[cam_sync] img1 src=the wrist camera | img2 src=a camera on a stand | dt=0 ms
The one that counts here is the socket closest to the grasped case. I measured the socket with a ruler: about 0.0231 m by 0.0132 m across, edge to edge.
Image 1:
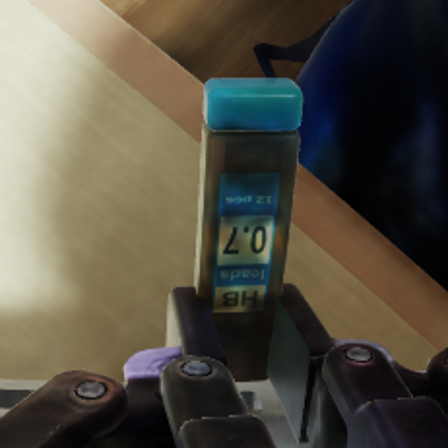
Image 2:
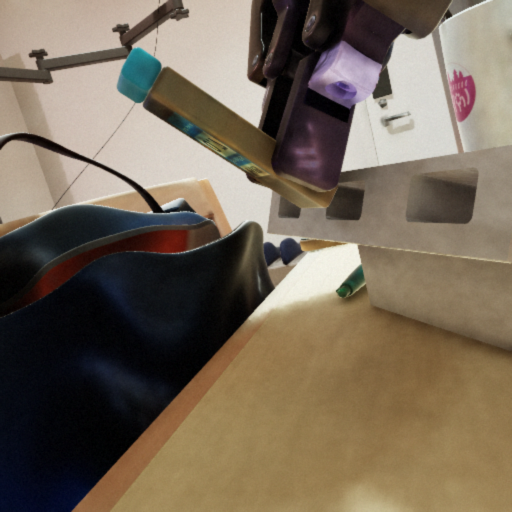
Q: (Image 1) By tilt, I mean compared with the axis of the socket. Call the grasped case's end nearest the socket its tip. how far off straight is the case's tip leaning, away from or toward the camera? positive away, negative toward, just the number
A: +21.5°

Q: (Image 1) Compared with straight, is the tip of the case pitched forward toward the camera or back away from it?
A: The tip is pitched back away from the camera.

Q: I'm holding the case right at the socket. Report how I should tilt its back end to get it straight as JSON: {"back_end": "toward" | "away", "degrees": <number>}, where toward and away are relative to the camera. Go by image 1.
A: {"back_end": "away", "degrees": 21.5}

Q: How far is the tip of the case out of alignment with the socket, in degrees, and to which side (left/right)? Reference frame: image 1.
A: 2.4 degrees, left

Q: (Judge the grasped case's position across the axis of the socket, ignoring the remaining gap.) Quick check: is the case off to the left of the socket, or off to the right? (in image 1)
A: It's off to the right.

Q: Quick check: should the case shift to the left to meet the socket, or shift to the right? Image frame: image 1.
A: It should shift to the left.
